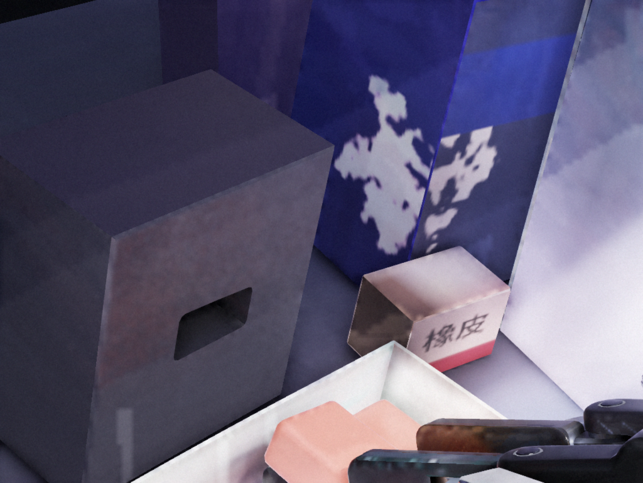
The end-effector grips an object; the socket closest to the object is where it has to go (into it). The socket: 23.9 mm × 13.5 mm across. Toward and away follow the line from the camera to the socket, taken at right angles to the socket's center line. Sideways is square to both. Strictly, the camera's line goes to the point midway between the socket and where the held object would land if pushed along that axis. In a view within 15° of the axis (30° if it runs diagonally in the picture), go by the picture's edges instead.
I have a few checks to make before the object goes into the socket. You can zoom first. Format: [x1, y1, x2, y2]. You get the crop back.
[60, 133, 410, 483]
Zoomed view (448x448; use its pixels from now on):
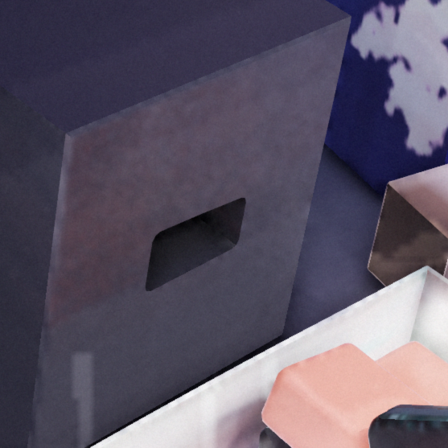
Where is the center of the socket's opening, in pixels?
(197, 241)
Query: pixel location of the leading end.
(304, 375)
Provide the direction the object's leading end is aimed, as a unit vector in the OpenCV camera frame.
[-0.74, -0.52, 0.42]
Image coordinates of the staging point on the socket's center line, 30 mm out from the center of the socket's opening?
(318, 330)
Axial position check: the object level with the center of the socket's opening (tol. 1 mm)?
No
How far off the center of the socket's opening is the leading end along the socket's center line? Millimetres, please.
30.9 mm
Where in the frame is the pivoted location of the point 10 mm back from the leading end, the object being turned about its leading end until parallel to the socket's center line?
(346, 407)
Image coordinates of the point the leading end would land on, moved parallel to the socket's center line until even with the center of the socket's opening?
(181, 282)
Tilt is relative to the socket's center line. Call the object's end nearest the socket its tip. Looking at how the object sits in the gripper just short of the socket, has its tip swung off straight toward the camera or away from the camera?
Its tip has swung 4° toward the camera.
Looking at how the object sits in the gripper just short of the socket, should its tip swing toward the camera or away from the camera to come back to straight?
Its tip should swing 4° away from the camera.
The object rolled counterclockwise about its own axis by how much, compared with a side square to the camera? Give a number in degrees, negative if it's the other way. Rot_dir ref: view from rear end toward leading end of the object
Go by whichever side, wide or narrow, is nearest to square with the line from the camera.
36
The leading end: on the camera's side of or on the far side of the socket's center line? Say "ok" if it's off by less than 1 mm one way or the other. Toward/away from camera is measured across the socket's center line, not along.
Far side
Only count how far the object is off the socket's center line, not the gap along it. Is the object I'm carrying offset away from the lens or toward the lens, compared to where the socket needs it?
It's offset away from the lens.
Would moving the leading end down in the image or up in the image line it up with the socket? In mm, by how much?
7.7 mm up
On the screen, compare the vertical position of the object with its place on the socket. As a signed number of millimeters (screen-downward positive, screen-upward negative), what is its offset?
+7.7 mm
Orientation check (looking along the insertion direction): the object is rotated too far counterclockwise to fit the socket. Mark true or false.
False
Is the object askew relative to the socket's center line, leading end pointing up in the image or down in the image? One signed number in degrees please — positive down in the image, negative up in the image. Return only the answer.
-1
